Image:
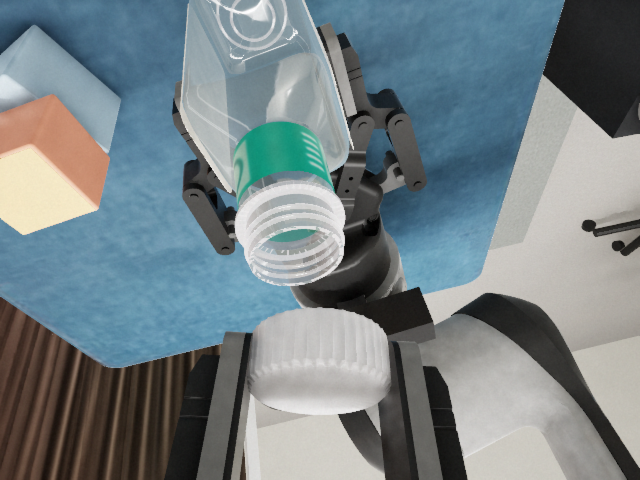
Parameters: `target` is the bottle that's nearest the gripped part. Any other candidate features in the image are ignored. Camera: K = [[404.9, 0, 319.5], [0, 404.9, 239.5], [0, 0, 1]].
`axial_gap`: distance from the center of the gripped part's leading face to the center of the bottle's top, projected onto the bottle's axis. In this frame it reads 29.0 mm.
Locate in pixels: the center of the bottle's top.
(297, 258)
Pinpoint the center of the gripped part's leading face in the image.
(319, 341)
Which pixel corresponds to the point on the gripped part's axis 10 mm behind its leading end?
(318, 377)
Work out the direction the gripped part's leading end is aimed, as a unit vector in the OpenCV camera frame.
[0.01, -0.76, 0.65]
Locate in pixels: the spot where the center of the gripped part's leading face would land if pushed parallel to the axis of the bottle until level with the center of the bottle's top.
(302, 258)
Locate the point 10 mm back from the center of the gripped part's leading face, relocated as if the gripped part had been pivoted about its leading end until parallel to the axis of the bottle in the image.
(326, 377)
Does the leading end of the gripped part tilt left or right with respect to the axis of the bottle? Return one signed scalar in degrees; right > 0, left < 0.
12
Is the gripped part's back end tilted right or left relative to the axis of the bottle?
Left
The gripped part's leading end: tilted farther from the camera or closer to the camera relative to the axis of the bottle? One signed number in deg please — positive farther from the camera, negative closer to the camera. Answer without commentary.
1
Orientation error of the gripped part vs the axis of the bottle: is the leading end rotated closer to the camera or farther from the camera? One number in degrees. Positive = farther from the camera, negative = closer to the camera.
1
